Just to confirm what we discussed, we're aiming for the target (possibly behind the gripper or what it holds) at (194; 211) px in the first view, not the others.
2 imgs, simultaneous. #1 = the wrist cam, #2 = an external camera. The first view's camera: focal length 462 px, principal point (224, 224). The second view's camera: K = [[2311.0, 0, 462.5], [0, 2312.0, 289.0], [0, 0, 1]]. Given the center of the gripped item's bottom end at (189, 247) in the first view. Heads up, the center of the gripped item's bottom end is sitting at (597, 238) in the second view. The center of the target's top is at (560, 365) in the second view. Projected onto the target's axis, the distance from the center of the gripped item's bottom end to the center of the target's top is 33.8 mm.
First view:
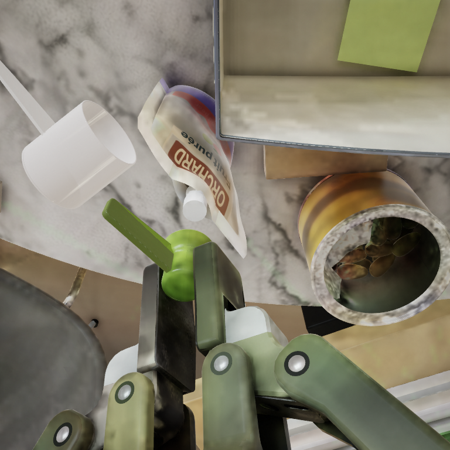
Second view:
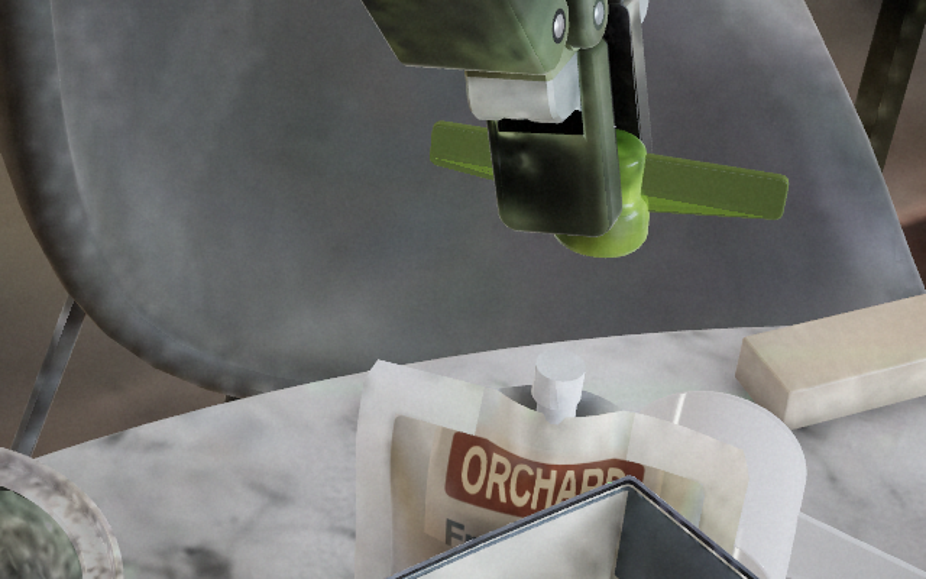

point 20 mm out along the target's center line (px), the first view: (192, 236)
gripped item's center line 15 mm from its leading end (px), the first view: (185, 275)
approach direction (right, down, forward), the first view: [-0.01, -0.49, 0.87]
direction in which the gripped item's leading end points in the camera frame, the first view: [0.02, -0.54, 0.84]
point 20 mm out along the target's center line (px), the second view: (573, 285)
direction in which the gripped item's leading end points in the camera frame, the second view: [-0.09, 0.81, 0.57]
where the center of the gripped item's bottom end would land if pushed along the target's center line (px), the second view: (574, 375)
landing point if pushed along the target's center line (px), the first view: (194, 202)
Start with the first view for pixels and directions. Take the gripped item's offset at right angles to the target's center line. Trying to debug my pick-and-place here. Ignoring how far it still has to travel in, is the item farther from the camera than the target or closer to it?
Closer
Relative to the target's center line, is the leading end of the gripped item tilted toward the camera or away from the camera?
toward
